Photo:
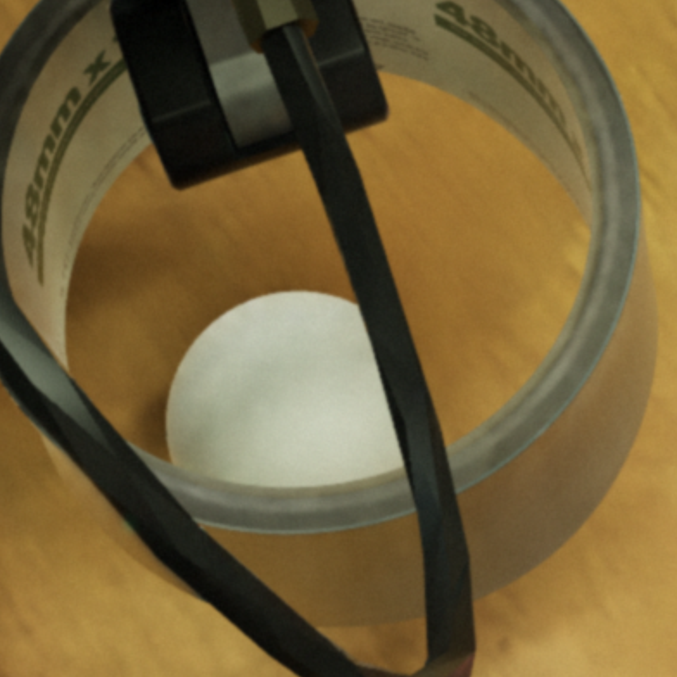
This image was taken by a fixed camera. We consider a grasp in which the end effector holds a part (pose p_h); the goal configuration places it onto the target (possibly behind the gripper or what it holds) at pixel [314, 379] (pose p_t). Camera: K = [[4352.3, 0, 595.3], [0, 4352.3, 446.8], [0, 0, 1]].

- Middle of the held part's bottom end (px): (335, 328)
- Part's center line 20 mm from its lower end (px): (317, 282)
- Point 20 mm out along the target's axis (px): (332, 330)

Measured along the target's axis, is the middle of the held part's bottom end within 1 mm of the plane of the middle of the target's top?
No
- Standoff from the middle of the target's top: 21 mm
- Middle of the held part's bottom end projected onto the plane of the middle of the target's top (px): (317, 379)
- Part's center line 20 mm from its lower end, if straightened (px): (354, 277)

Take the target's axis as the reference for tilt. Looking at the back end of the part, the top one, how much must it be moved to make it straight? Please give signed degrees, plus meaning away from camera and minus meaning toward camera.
+7.0°

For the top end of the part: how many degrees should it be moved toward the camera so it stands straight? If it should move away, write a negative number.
-7.0°

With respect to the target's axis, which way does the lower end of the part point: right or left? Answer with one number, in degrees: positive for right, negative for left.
12.9

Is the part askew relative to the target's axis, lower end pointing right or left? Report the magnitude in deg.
12.9° right
